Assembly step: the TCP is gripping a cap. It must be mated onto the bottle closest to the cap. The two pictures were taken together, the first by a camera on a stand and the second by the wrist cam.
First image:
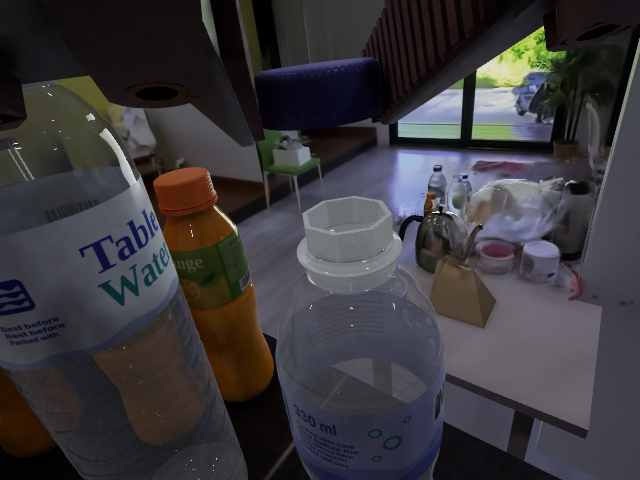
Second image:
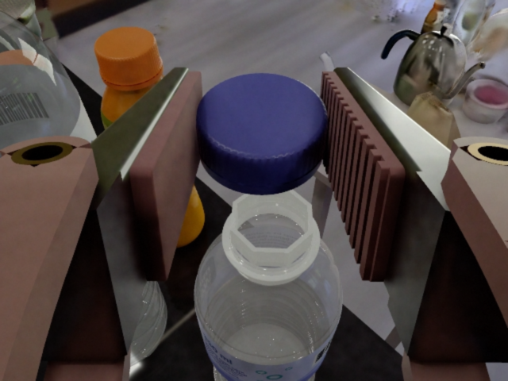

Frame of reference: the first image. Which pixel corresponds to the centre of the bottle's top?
(345, 213)
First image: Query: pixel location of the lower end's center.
(320, 116)
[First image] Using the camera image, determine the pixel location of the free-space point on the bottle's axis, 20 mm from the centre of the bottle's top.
(338, 143)
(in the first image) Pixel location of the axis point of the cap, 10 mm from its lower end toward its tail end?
(315, 73)
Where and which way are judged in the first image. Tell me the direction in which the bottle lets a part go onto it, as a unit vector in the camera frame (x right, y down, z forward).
[0.12, 0.87, 0.47]
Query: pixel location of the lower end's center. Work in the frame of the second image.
(261, 146)
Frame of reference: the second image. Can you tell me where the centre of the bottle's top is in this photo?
(271, 216)
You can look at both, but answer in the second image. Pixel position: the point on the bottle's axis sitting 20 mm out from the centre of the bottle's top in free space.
(274, 173)
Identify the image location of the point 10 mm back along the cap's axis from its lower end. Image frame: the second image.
(261, 116)
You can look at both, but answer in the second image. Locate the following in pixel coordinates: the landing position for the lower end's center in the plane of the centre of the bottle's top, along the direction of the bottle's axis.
(260, 209)
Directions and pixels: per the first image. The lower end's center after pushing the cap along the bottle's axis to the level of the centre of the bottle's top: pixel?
(331, 212)
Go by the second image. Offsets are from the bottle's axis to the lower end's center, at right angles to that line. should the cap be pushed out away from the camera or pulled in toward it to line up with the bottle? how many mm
pulled in toward the camera, 2.6 mm
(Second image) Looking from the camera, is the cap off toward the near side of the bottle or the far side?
Far side
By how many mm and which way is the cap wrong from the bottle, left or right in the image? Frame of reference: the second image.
3.6 mm left
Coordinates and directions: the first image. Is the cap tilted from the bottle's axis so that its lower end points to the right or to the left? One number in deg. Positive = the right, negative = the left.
0
